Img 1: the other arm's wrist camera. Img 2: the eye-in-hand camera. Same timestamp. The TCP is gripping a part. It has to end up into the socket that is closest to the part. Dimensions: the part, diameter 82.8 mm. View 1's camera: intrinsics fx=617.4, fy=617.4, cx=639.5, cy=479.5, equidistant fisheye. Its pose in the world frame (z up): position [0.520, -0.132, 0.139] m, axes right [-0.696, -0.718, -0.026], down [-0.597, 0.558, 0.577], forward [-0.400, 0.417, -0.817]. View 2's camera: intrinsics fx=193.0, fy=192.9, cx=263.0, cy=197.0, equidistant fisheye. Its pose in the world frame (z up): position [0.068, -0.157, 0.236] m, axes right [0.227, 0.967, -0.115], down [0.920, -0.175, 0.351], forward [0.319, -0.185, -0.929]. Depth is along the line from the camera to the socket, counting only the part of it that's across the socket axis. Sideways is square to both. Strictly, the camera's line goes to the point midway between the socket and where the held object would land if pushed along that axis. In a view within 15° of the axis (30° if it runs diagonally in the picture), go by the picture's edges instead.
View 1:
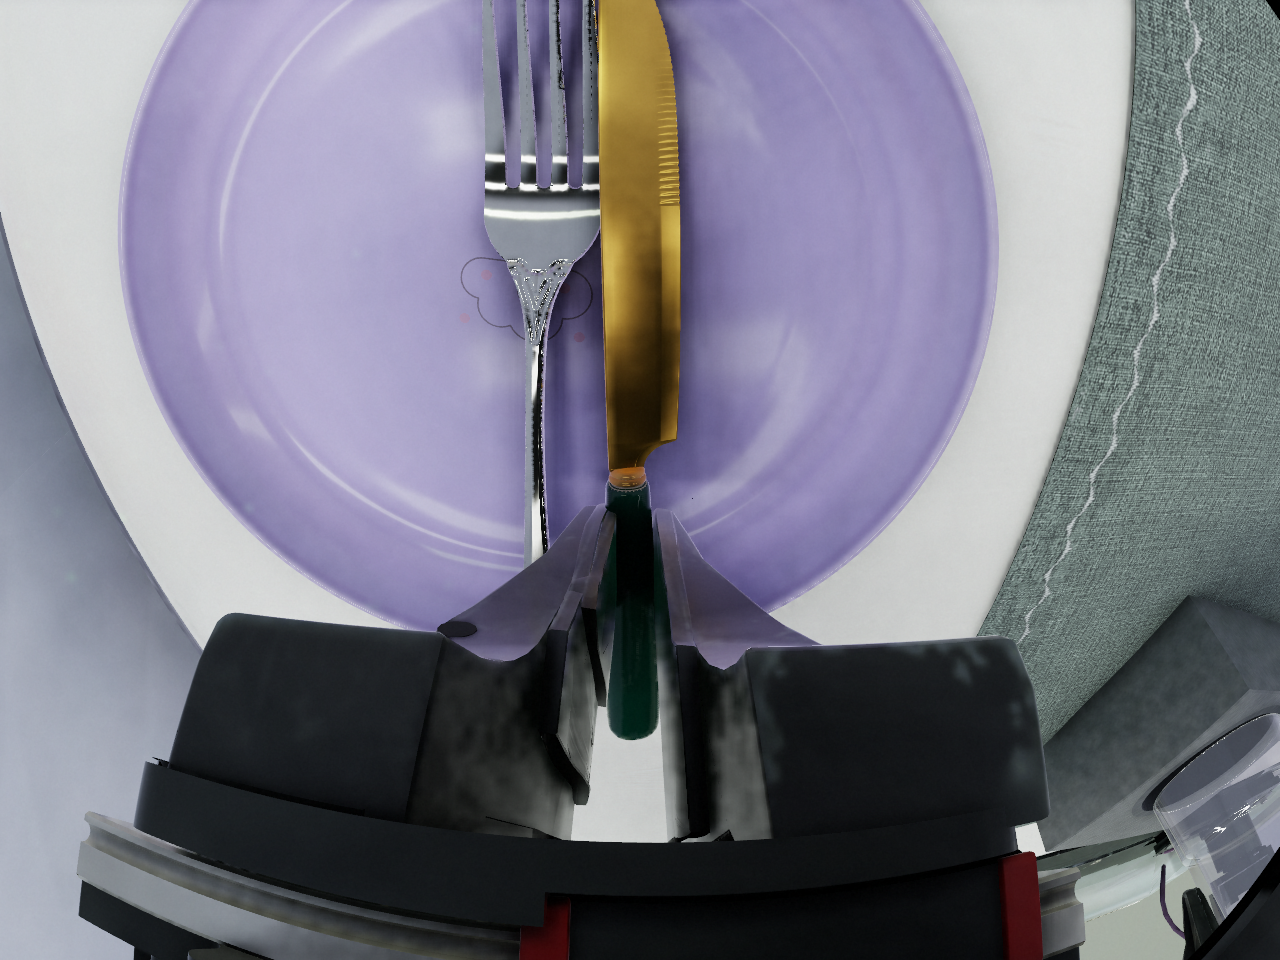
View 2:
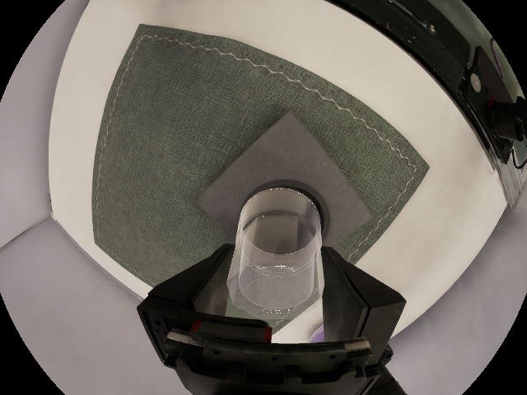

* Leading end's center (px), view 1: [1219, 766]
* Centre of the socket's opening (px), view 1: [1209, 766]
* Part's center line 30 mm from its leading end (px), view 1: [1241, 814]
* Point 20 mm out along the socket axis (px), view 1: [1224, 797]
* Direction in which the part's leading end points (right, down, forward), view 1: [0.07, -0.53, 0.84]
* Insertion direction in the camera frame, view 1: [0.03, -0.58, 0.82]
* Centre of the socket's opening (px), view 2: [284, 224]
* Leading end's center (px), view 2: [279, 225]
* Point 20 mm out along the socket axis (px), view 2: [284, 234]
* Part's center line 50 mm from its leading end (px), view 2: [277, 258]
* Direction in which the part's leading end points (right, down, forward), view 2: [0.10, -0.41, 0.91]
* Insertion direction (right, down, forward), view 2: [0.11, -0.35, 0.93]
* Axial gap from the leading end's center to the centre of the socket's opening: 3.4 mm
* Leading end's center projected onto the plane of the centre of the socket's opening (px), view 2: [279, 223]
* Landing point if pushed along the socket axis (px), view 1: [1216, 761]
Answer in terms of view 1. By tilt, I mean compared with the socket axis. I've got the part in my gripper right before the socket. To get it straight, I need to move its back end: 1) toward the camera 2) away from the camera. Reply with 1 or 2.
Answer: 2
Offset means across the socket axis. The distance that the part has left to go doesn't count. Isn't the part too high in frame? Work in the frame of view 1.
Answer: Yes
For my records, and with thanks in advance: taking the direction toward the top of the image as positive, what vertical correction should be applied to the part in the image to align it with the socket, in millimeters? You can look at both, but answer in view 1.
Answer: -4.5 mm
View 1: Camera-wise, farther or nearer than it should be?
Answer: Farther
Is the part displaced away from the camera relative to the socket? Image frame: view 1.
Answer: Yes
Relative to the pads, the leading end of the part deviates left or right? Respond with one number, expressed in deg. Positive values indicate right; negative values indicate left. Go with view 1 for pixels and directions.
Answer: -1
